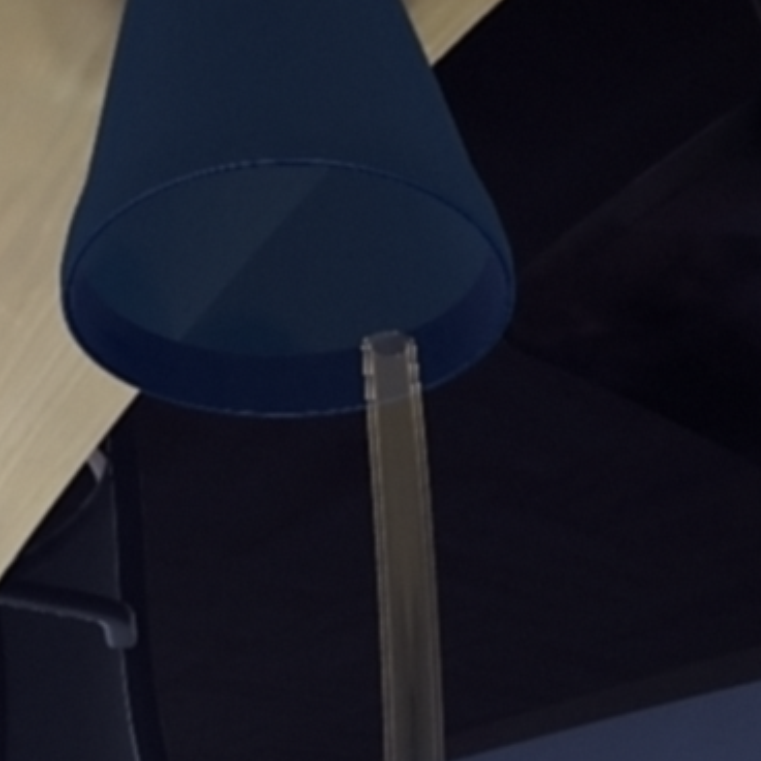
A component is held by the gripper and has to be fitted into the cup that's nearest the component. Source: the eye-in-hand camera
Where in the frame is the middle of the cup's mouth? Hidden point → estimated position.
(288, 308)

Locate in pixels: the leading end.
(388, 344)

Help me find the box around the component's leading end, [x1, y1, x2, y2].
[362, 330, 414, 358]

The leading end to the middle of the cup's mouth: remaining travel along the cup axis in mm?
10.8 mm

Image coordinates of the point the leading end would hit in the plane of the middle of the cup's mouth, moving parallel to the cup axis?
(383, 300)

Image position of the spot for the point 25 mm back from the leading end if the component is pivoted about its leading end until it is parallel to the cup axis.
(399, 456)

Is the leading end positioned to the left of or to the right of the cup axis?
right

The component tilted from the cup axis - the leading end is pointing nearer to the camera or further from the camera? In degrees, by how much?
0°

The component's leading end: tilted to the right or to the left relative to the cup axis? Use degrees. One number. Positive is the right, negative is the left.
+1
